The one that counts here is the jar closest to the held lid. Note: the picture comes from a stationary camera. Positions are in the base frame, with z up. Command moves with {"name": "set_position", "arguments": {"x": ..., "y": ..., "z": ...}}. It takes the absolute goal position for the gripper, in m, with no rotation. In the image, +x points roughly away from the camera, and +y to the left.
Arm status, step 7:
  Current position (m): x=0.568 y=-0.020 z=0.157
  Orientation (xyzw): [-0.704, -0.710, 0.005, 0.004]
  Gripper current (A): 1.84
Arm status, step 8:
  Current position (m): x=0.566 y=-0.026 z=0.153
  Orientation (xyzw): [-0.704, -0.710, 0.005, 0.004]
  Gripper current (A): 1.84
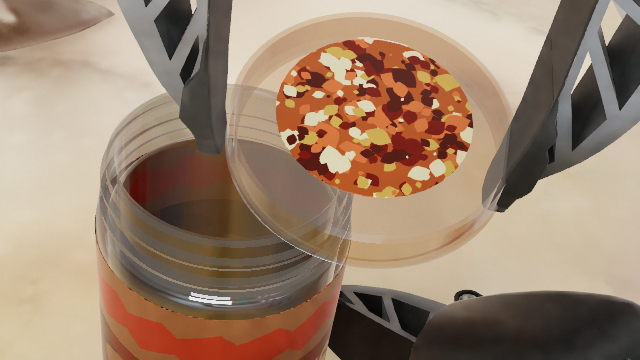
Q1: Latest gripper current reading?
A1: 1.84 A
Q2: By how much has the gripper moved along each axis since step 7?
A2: x=-0.002 y=-0.006 z=-0.004
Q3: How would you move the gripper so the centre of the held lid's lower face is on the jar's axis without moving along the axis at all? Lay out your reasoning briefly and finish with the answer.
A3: Now at x=0.566 y=-0.026 z=0.153
Move by x=-0.003 y=0.031 z=0.000
x: 0.566 - 0.003 = 0.563
y: -0.026 + 0.031 = 0.005
z: 0.153 + 0.000 = 0.153
=> {"name": "set_position", "arguments": {"x": 0.563, "y": 0.005, "z": 0.153}}
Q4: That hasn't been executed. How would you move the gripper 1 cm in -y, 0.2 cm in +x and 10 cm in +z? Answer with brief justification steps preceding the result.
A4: Now at x=0.566 y=-0.026 z=0.153
Move by x=0.002 y=-0.010 z=0.100
x: 0.566 + 0.002 = 0.568
y: -0.026 - 0.010 = -0.036
z: 0.153 + 0.100 = 0.253
=> {"name": "set_position", "arguments": {"x": 0.568, "y": -0.036, "z": 0.253}}
